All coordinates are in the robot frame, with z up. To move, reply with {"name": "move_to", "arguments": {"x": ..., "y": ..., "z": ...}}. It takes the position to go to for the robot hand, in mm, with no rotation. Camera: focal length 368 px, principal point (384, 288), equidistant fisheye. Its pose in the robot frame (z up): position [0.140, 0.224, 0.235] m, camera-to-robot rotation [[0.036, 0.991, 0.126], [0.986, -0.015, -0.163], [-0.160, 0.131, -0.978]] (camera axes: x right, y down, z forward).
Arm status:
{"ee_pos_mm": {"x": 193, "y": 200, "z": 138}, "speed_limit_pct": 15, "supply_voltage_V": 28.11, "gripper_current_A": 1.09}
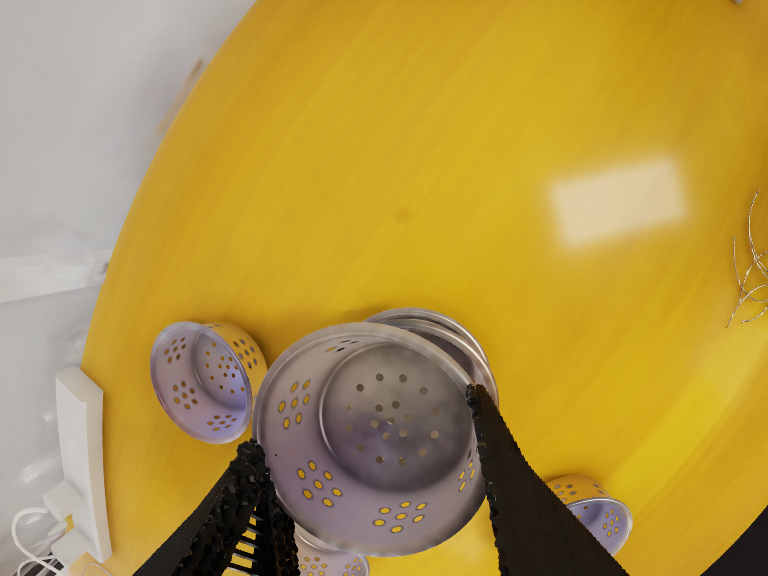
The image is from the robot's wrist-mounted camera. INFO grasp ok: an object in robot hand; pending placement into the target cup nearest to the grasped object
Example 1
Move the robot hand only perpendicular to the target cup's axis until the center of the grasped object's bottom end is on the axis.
{"name": "move_to", "arguments": {"x": 194, "y": 204, "z": 138}}

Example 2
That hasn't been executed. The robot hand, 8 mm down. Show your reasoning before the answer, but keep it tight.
Now at {"x": 193, "y": 200, "z": 138}
Move by {"x": 0, "y": 0, "z": -8}
x: 193 + 0 = 193
y: 200 + 0 = 200
z: 138 - 8 = 130
Final answer: {"name": "move_to", "arguments": {"x": 193, "y": 200, "z": 130}}
